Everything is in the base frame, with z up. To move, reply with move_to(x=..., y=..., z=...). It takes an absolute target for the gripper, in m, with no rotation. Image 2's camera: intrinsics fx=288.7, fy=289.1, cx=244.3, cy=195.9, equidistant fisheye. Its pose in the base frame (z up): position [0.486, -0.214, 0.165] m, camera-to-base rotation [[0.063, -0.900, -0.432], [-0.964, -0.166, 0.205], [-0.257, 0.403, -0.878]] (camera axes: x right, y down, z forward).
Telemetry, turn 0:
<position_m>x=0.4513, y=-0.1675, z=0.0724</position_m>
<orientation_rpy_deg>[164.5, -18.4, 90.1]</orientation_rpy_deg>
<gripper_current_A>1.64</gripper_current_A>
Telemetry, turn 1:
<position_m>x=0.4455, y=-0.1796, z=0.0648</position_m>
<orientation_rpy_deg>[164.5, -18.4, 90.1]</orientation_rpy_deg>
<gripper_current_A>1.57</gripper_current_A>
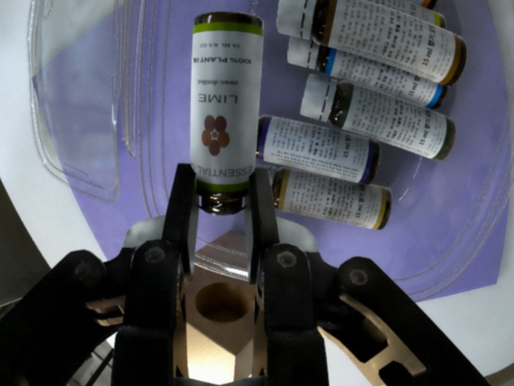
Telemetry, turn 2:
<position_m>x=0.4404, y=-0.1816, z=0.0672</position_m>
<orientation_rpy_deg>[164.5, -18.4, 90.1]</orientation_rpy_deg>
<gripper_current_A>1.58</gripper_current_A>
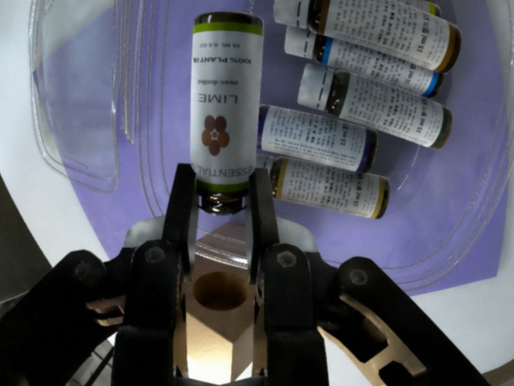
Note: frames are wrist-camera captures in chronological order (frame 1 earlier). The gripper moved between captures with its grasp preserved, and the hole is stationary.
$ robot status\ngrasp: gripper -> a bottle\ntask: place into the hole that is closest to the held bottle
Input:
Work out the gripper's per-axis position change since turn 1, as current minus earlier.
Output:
x=-0.0051, y=-0.0020, z=0.0024
